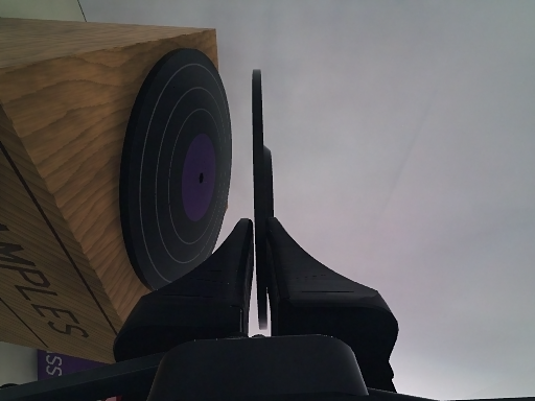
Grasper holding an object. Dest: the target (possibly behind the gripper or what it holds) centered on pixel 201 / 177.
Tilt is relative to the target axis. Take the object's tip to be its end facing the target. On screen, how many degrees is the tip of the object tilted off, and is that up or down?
8°, down
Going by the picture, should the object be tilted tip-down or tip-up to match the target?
tip-up
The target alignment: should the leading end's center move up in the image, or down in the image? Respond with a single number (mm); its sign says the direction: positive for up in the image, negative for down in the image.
9.7
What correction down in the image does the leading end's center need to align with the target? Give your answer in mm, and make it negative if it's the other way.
-9.7
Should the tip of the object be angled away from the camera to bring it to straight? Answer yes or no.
yes
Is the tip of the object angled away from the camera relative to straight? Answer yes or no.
no
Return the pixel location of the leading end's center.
(257, 199)
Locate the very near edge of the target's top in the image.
(129, 163)
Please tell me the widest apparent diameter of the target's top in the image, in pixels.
249 px
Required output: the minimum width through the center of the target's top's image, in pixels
101 px
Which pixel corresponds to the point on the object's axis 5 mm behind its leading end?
(264, 199)
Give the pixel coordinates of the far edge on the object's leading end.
(258, 199)
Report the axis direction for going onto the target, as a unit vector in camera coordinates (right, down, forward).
[-0.99, -0.12, 0.11]
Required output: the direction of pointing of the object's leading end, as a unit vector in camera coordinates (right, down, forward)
[-1.00, 0.03, -0.02]
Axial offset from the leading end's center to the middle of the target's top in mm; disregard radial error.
39.5 mm
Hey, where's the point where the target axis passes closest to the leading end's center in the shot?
(259, 184)
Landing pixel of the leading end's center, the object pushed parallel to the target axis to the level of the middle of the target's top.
(198, 192)
